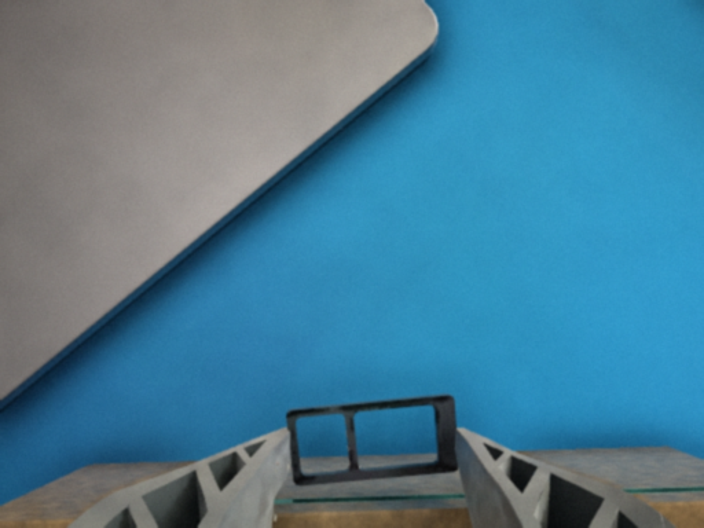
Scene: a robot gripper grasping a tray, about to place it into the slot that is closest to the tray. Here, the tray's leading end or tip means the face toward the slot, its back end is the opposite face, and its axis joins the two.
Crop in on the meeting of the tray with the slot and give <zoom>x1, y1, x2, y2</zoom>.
<zoom>170, 158, 540, 528</zoom>
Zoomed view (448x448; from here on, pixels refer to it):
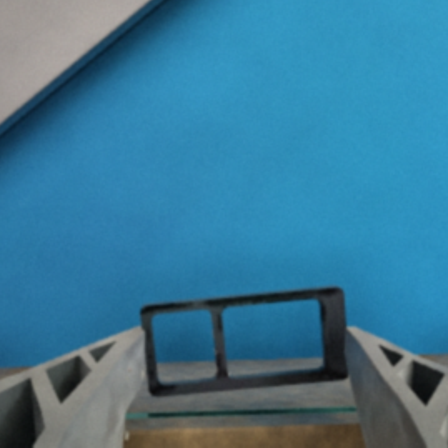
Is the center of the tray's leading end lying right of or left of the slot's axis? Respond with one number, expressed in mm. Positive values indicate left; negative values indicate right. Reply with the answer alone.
0
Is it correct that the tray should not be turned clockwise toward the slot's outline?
No
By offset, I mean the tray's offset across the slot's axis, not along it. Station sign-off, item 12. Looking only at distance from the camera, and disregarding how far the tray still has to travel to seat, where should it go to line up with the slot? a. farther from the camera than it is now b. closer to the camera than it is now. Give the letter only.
a
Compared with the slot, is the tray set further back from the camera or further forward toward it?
Further forward
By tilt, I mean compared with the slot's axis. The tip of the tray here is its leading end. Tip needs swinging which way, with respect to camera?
Toward the camera.
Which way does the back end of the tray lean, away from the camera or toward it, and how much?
Toward the camera, 9.6 degrees.
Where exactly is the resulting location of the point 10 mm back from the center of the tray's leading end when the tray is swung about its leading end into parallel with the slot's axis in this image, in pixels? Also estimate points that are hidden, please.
(247, 319)
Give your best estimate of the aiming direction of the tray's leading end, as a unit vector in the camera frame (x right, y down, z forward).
[0.05, 1.00, 0.06]
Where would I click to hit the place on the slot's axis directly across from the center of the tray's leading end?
(250, 383)
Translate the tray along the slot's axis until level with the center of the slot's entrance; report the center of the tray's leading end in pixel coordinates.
(251, 416)
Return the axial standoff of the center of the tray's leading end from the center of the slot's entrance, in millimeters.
4 mm
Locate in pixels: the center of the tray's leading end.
(250, 386)
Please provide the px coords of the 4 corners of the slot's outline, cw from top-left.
(147, 413), (355, 406), (357, 411), (145, 417)
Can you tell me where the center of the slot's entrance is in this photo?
(251, 412)
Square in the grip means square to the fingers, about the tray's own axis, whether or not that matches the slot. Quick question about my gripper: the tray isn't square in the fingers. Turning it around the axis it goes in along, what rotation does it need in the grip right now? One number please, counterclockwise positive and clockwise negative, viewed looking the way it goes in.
-9.3°
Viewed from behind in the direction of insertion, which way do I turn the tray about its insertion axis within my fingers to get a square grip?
Clockwise
